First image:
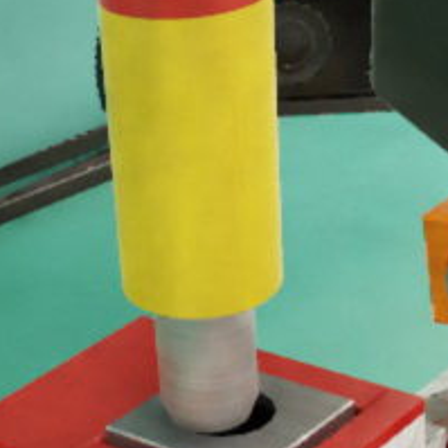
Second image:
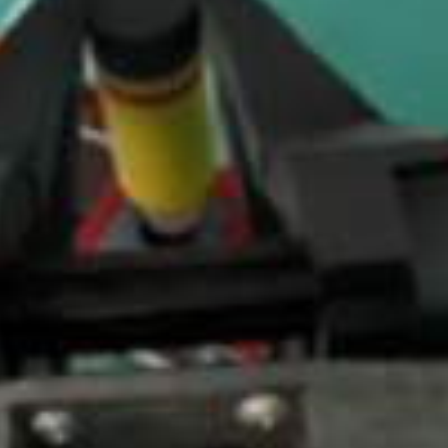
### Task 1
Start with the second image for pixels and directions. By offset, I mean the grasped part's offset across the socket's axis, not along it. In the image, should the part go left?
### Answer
Yes
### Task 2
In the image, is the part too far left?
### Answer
No
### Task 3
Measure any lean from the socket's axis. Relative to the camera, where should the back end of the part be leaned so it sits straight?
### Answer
Toward the camera
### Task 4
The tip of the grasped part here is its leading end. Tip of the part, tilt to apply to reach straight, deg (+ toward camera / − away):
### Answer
-2.6°
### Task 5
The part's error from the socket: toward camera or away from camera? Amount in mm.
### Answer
Away from camera, 2 mm.
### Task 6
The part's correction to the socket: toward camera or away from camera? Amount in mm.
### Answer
Toward camera, 2 mm.
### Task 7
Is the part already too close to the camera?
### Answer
No
